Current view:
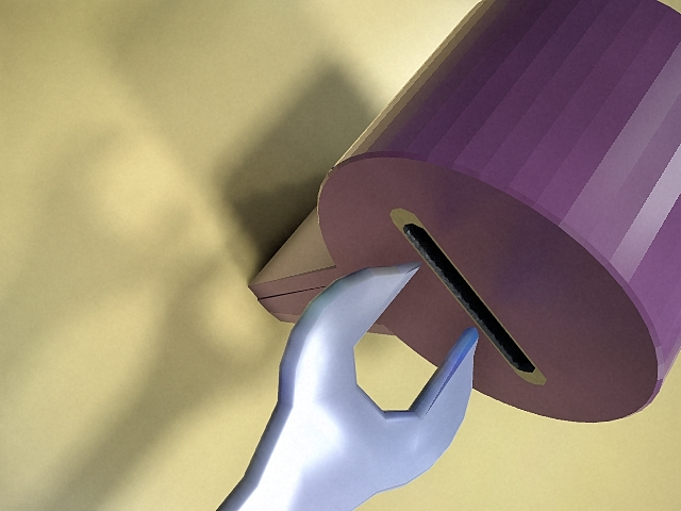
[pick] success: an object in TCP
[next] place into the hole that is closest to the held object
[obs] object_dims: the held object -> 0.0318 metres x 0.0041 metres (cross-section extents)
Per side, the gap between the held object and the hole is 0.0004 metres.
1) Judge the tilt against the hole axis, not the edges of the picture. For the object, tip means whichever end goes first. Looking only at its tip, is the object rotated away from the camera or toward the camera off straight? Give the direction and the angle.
Toward the camera, 5°
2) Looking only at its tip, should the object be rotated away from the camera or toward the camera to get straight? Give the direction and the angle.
Away from the camera, 5°
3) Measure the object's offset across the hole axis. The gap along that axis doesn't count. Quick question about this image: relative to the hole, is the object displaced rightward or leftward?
It's displaced leftward.
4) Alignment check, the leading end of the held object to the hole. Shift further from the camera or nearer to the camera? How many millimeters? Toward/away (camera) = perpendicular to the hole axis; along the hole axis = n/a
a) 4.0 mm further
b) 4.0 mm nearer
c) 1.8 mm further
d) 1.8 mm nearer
a
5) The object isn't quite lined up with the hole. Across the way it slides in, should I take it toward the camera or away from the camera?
away
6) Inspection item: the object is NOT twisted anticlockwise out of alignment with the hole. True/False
True
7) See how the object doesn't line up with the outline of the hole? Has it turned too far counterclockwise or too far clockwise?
clockwise
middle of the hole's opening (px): (470, 301)
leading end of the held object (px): (447, 295)
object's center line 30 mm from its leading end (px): (317, 457)
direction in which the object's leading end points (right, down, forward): [0.63, -0.71, 0.33]
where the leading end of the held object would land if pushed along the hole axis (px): (459, 278)
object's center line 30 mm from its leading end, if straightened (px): (329, 462)
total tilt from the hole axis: 6 deg
